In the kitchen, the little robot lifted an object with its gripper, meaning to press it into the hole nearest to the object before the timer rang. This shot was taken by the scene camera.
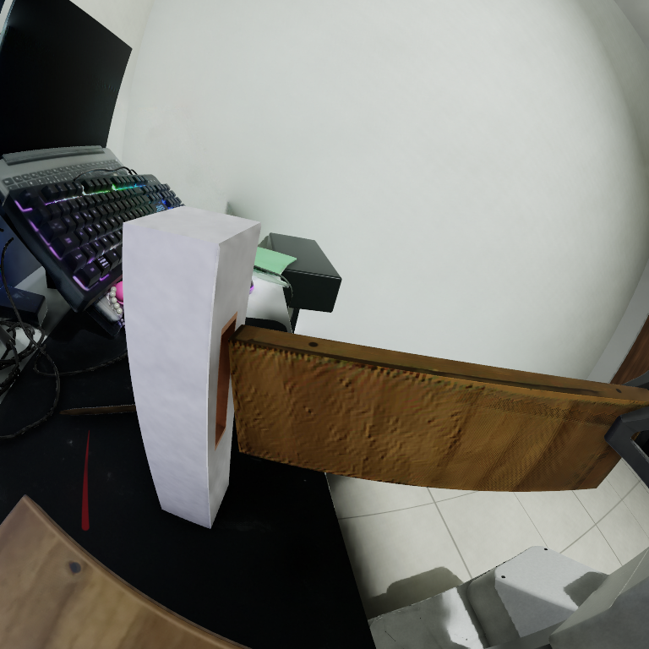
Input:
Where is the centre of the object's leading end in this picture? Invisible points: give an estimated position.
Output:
(238, 395)
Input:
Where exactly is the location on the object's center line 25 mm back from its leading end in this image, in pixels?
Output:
(292, 407)
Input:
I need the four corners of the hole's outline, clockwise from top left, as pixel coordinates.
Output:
(236, 317), (225, 427), (215, 447), (221, 335)
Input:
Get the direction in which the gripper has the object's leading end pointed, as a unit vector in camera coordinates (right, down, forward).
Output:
[-0.98, -0.16, 0.12]
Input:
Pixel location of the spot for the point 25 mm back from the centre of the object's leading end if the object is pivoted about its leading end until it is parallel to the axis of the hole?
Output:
(292, 411)
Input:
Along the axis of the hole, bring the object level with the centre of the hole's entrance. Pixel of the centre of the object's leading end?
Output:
(223, 390)
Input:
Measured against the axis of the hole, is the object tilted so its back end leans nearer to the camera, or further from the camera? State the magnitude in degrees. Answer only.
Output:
9° nearer
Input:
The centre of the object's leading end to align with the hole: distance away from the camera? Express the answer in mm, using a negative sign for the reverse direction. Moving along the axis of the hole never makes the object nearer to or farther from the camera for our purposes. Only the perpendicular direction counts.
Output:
-0.1
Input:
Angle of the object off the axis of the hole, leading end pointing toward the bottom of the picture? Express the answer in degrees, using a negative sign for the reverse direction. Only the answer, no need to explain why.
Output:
4
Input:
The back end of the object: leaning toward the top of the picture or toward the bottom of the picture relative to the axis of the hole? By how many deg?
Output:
4° up
